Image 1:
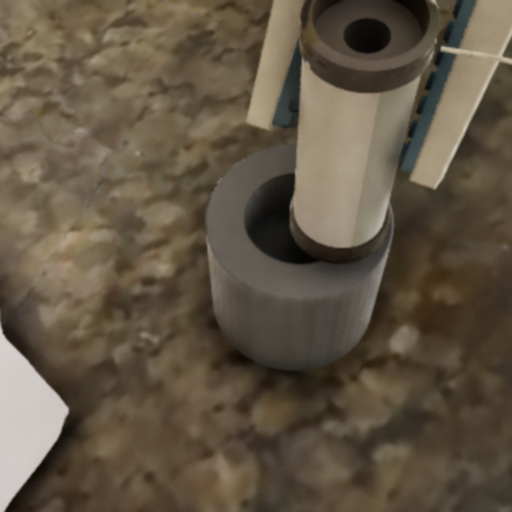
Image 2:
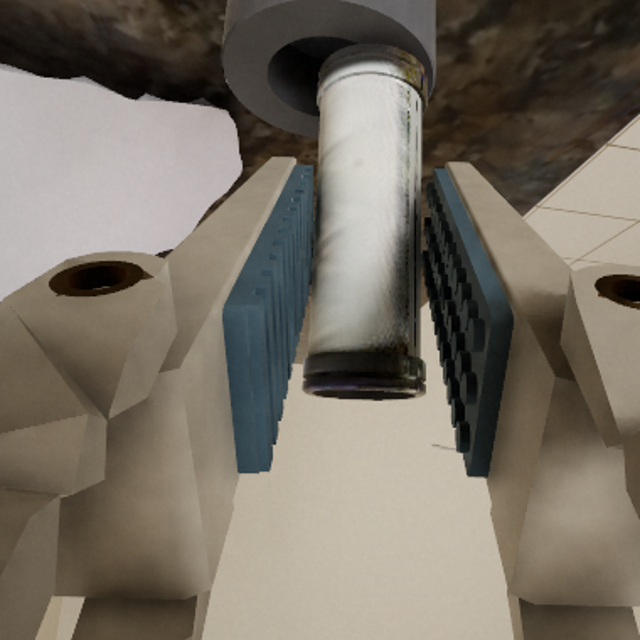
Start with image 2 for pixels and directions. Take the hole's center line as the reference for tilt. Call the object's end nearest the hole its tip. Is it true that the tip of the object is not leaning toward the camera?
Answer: No

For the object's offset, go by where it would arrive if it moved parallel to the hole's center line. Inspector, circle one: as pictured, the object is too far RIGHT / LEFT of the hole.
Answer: Right

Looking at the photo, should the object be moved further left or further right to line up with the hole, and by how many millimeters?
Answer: Further left, 8.1 mm

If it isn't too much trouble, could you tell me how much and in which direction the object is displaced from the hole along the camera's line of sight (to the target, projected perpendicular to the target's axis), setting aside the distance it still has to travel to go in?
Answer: 1.9 mm toward the camera

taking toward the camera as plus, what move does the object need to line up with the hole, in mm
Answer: -1.9 mm

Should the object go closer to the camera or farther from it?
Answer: Farther
